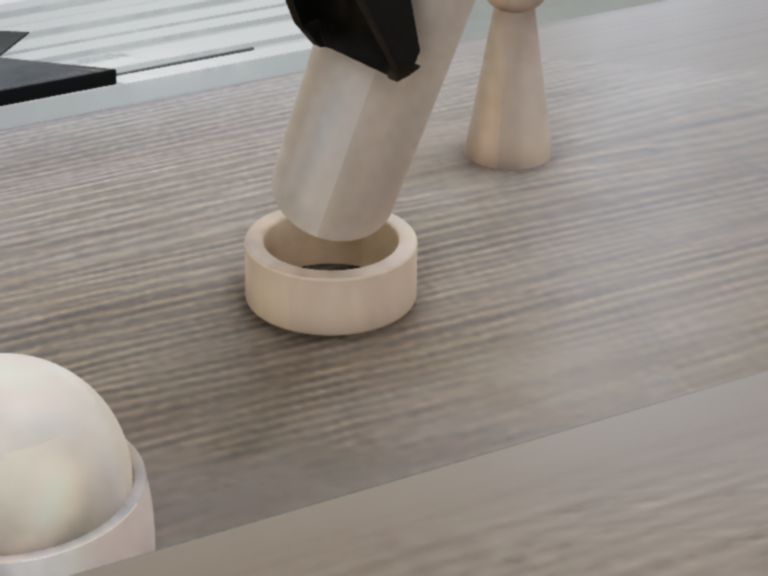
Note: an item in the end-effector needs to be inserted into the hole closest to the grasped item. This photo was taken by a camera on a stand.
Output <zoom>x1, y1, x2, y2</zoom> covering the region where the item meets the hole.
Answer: <zoom>140, 0, 610, 470</zoom>
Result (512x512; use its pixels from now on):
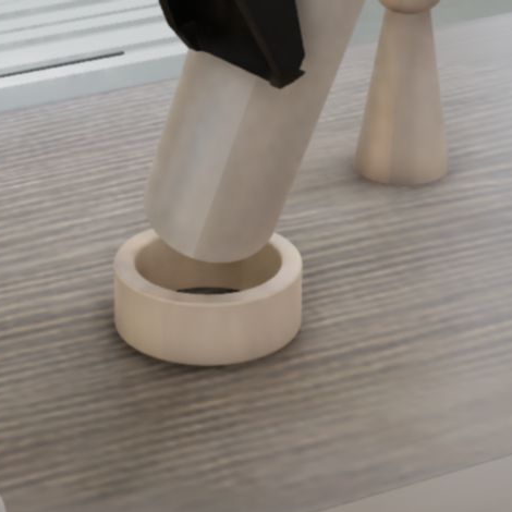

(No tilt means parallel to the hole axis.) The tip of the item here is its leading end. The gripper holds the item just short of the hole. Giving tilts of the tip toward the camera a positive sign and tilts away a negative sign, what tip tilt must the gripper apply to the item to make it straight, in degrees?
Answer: +29°

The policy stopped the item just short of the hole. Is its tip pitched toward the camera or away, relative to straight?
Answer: Its tip is pitched away from the camera.

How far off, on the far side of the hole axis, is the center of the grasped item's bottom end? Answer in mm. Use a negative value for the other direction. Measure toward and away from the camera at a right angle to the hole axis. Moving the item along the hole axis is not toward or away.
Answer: -0.2

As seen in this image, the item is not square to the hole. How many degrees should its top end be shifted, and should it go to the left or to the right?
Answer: 12 degrees, to the left

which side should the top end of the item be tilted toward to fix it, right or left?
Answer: left

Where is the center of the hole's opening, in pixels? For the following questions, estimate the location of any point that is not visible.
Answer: (207, 259)

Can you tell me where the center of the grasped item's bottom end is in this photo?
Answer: (210, 207)

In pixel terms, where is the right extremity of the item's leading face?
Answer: (276, 215)

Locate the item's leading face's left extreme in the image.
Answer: (142, 198)

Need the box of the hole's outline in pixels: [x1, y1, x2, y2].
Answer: [134, 227, 281, 293]

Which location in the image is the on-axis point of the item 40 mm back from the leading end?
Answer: (250, 92)

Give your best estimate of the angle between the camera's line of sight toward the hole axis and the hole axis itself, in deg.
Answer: 63 degrees

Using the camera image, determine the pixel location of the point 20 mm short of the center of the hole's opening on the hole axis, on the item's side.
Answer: (207, 175)

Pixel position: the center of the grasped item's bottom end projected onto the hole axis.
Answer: (207, 206)

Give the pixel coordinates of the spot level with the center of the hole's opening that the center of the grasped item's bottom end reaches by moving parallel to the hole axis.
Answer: (210, 259)

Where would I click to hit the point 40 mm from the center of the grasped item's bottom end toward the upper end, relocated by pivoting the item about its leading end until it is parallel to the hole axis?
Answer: (210, 31)
